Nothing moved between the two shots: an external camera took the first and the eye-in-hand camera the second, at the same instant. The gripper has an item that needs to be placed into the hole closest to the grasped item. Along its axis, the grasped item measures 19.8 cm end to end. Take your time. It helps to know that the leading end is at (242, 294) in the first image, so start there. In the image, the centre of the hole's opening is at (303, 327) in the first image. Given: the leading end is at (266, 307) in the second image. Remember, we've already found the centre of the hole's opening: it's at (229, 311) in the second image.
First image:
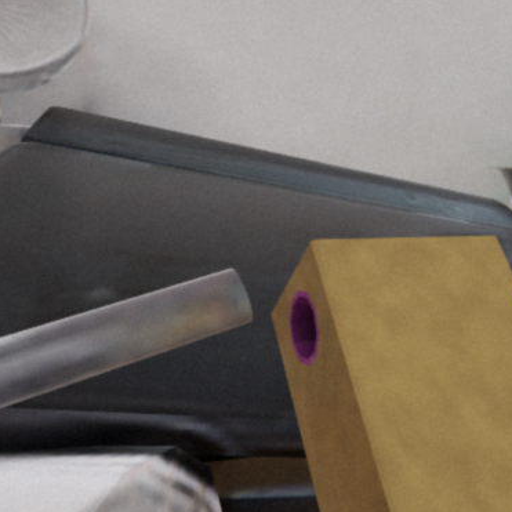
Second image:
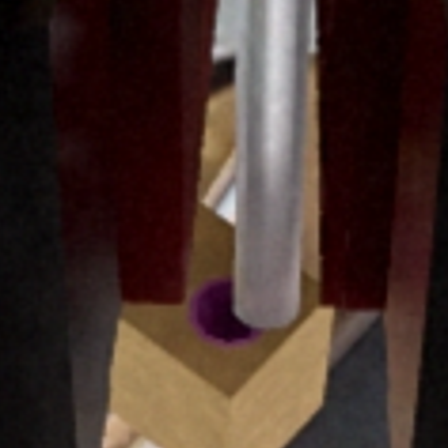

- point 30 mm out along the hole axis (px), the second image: (230, 154)
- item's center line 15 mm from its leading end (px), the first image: (112, 336)
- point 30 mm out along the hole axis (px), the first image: (20, 357)
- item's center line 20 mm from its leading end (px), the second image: (270, 164)
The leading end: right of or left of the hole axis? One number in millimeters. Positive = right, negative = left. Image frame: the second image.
4.0
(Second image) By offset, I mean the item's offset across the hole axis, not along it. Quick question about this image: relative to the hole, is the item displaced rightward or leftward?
It's displaced rightward.
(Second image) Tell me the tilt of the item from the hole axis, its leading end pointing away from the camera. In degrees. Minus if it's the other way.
-15
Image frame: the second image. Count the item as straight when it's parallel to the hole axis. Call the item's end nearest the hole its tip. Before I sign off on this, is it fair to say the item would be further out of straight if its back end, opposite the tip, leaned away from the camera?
Yes
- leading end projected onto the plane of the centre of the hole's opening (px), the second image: (265, 338)
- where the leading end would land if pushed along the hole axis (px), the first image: (294, 291)
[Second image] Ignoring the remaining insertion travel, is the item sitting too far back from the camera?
No.
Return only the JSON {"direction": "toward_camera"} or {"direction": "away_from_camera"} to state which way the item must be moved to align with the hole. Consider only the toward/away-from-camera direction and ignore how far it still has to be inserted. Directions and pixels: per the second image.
{"direction": "away_from_camera"}
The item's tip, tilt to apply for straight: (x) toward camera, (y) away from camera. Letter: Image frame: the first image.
y
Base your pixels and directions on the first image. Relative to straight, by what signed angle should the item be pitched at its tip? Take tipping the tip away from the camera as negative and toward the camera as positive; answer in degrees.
-6°
